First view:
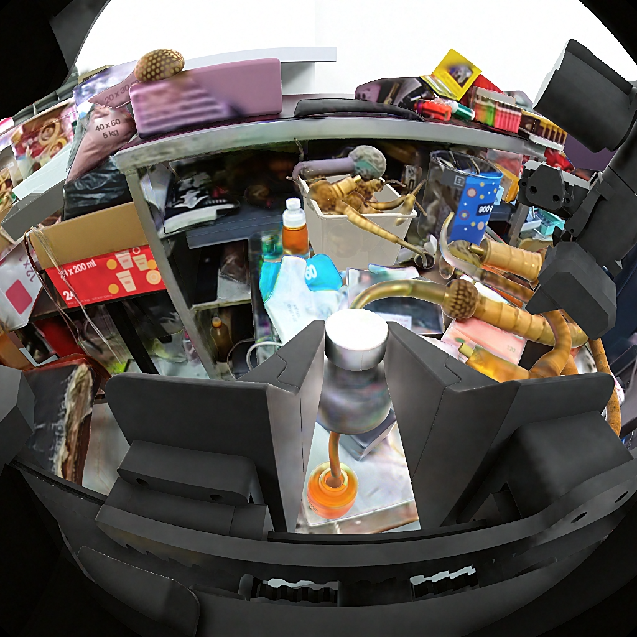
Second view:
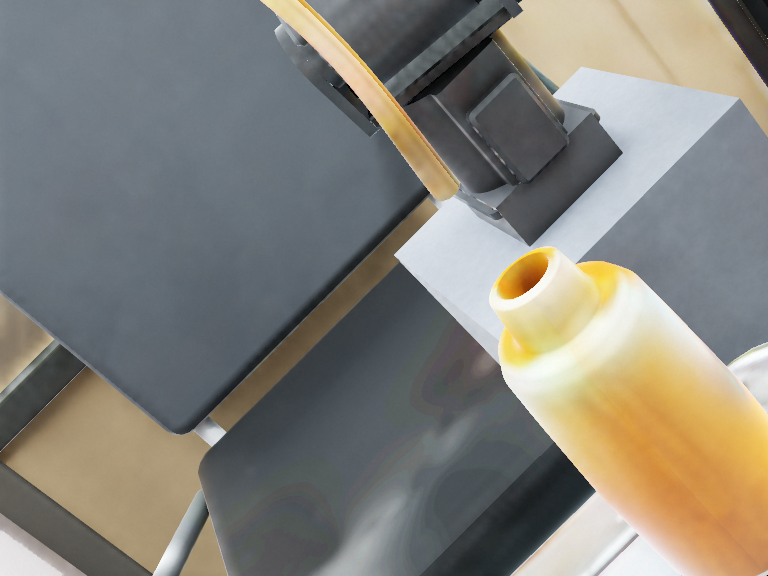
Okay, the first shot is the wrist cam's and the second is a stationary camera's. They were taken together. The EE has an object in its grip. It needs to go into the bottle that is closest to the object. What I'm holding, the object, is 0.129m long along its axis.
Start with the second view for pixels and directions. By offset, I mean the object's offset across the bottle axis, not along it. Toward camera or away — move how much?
3 mm toward the camera.

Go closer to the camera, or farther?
Closer.

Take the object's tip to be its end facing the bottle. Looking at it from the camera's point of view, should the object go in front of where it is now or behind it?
front

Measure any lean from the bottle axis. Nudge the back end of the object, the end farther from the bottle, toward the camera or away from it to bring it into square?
Away from it
